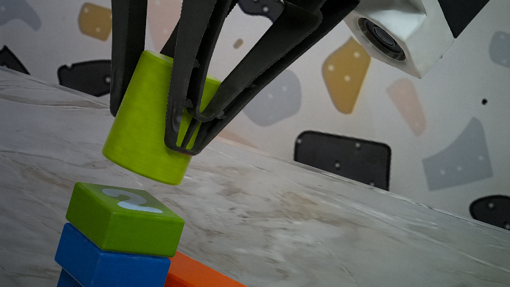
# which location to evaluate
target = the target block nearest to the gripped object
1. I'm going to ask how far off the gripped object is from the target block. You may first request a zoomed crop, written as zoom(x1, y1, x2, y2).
zoom(10, 50, 230, 270)
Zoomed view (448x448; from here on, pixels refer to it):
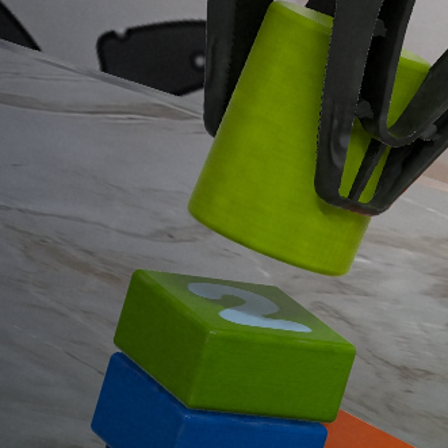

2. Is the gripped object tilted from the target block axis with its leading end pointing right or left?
Left

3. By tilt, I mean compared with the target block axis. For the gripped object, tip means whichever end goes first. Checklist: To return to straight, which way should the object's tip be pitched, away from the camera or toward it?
The tip should be pitched 6° away from the camera.

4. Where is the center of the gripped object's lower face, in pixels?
(265, 244)

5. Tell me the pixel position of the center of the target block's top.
(245, 306)

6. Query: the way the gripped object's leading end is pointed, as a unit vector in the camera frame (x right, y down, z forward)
[-0.39, 0.92, 0.10]

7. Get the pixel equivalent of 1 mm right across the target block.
6.1

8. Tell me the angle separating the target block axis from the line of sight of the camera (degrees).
75°

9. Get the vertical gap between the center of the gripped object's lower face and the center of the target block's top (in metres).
0.0109 m

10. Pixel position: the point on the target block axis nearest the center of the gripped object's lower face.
(264, 244)

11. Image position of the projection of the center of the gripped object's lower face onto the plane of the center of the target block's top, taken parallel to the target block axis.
(247, 306)

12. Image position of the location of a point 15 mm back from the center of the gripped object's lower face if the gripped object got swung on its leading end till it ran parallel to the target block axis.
(291, 158)
